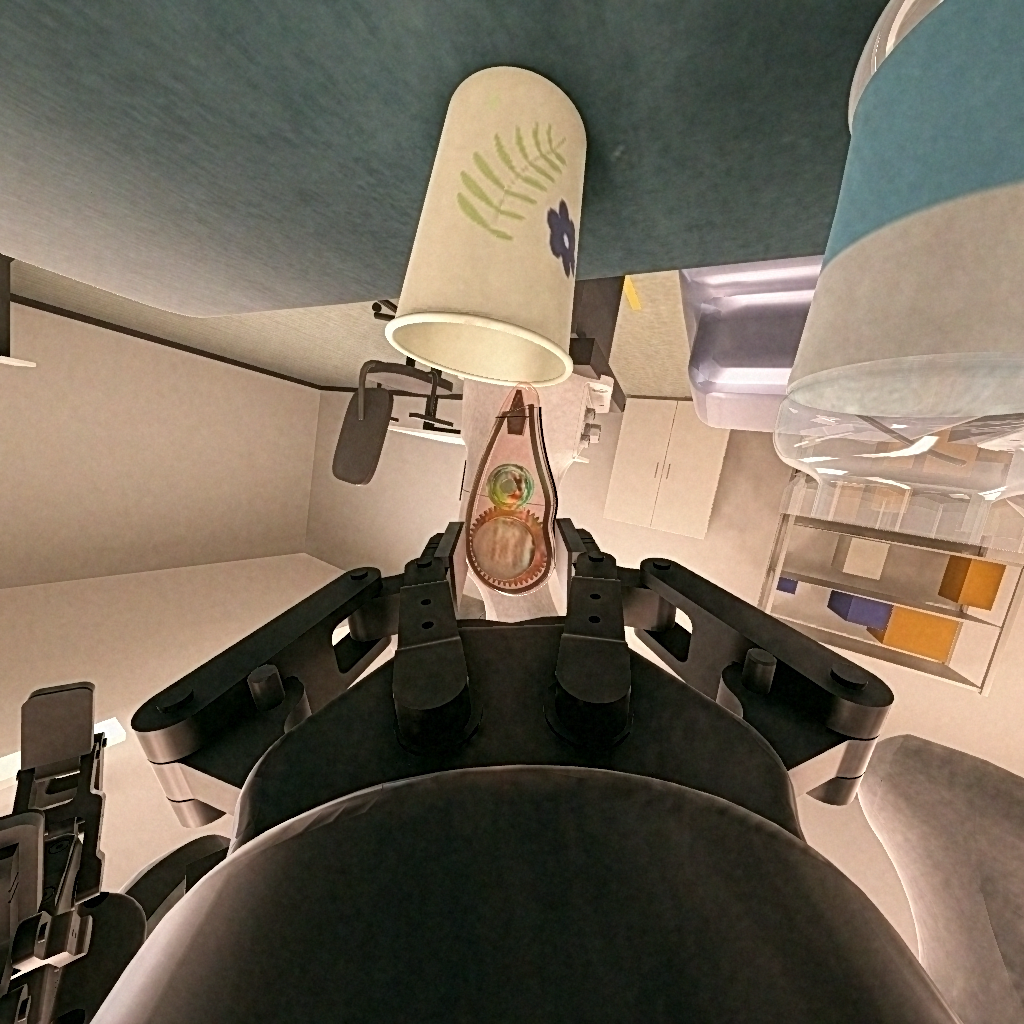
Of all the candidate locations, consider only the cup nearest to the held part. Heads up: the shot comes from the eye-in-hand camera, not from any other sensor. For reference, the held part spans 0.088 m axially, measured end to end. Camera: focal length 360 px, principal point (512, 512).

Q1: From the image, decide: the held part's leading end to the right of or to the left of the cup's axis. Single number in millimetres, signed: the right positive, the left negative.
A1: 18.4

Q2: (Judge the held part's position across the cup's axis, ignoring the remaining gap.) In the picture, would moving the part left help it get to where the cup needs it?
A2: Yes

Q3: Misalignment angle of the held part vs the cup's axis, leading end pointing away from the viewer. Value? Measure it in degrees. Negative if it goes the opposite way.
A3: 0

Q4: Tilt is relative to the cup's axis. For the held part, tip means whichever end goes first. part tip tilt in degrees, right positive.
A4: -6

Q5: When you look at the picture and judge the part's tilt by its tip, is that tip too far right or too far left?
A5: The tip is too far left.

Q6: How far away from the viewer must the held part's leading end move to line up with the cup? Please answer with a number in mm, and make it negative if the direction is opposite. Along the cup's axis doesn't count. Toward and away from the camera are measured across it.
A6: 1.4
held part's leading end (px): (525, 384)
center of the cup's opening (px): (484, 360)
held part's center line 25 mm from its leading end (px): (521, 446)
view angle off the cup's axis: 75 degrees
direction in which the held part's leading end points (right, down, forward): [0.07, -0.99, -0.13]
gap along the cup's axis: 6.3 mm
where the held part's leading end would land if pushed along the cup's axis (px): (528, 368)
